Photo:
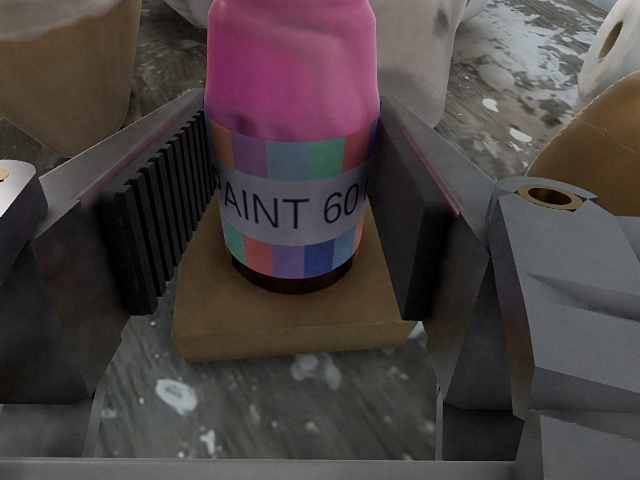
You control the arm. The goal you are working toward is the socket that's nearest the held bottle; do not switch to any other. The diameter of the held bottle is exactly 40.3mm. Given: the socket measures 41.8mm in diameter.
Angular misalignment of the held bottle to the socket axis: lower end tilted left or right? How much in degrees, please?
Right, 1°
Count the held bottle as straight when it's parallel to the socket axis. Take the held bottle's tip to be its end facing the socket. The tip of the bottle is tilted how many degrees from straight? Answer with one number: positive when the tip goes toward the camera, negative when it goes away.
+12°
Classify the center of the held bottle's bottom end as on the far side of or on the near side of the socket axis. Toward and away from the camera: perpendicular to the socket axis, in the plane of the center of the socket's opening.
Near side
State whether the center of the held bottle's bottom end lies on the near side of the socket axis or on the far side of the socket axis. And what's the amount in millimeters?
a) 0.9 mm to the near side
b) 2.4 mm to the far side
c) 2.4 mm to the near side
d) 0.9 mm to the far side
c
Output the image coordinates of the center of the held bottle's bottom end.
(293, 231)
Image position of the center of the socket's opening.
(293, 234)
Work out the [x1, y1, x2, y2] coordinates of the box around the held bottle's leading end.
[226, 192, 358, 281]
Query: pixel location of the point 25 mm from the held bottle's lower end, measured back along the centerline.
(293, 159)
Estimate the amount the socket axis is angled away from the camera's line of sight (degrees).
35°
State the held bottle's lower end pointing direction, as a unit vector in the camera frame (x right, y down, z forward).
[-0.04, 0.73, 0.69]
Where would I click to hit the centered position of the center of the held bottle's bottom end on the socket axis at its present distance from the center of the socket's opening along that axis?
(293, 225)
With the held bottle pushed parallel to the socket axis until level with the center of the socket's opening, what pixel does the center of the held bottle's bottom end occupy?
(293, 240)
